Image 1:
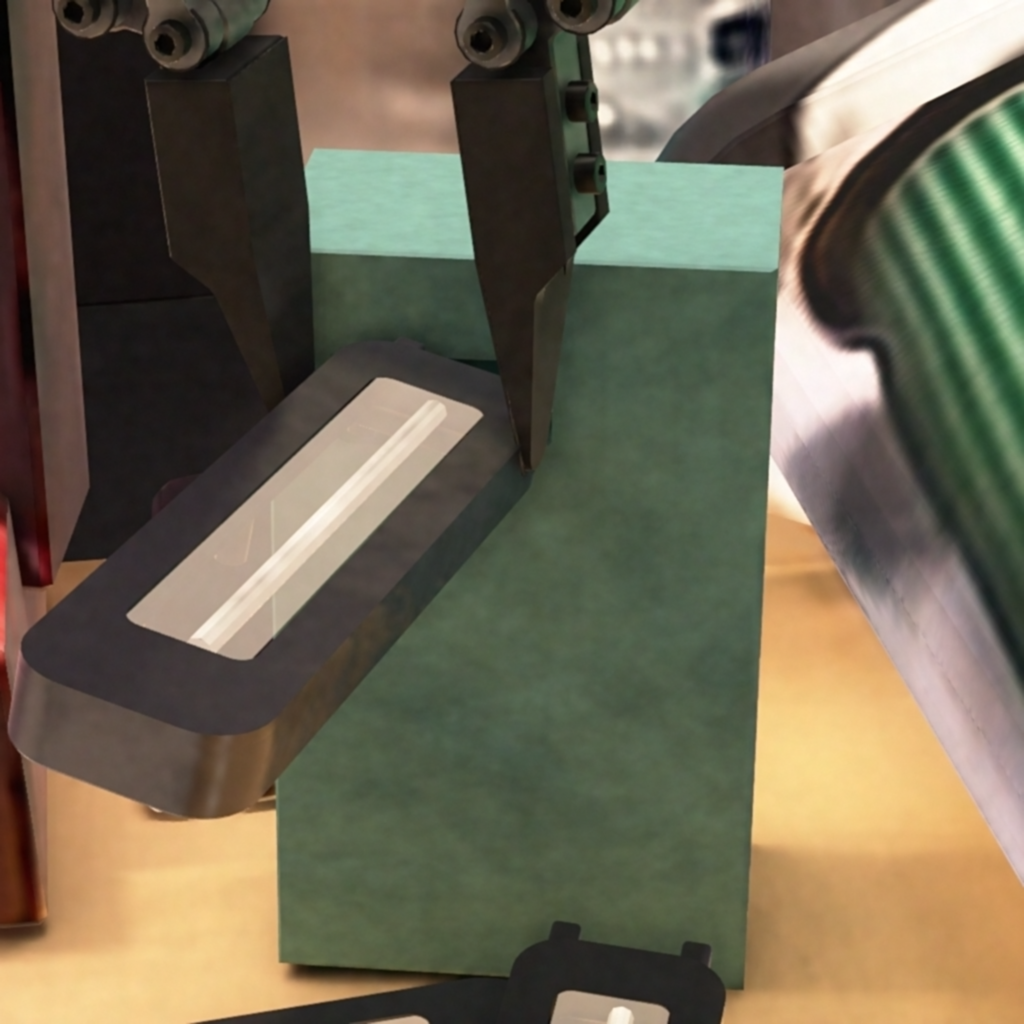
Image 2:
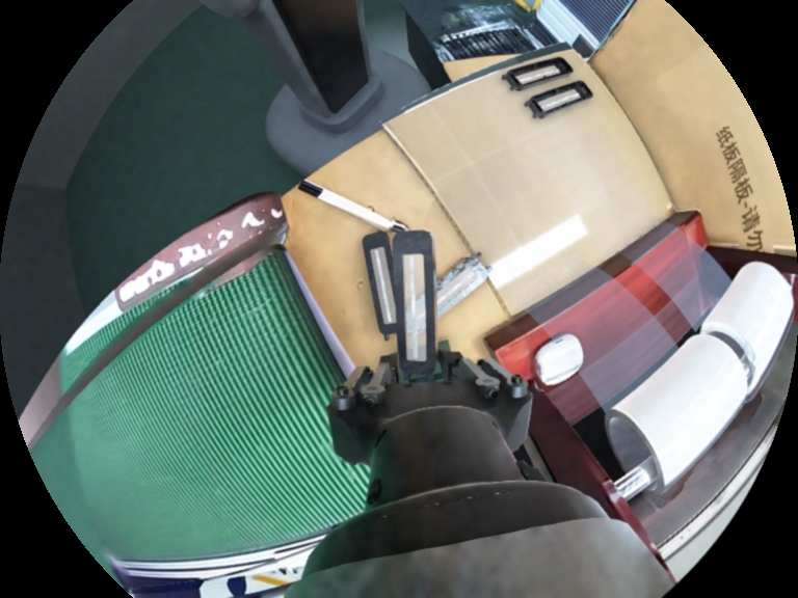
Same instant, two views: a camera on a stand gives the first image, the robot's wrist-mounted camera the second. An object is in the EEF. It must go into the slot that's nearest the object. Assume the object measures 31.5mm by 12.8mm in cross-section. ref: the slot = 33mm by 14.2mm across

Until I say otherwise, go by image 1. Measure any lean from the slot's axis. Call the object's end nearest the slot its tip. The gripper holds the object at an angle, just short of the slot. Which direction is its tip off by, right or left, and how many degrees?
Right, 13 degrees
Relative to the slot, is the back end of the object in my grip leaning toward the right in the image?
No
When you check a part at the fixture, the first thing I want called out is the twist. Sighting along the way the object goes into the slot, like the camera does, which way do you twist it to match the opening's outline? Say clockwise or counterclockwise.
counterclockwise
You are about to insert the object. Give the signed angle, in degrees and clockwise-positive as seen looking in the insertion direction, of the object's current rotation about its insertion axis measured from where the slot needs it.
+11°
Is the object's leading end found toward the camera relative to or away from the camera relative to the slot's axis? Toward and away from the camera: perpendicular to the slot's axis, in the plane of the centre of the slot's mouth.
toward
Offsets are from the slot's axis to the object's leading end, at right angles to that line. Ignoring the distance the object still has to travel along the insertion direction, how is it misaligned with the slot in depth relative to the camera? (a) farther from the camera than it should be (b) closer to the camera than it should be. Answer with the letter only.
b
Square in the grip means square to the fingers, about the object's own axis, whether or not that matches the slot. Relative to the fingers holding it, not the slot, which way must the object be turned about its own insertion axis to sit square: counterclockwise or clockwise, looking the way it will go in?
Counterclockwise
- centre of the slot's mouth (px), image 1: (440, 403)
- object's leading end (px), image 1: (470, 385)
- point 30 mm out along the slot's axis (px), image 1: (417, 481)
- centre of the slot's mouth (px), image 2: (425, 379)
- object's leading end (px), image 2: (419, 379)
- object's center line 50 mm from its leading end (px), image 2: (417, 322)
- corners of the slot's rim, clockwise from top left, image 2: (408, 380), (443, 371), (444, 378), (406, 387)
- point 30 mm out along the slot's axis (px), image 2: (416, 348)
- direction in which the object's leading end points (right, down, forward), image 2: [0.05, 0.99, 0.15]
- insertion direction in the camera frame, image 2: [0.28, 0.95, 0.12]
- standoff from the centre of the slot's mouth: 4 mm
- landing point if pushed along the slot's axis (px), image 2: (420, 382)
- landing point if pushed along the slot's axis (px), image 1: (473, 375)
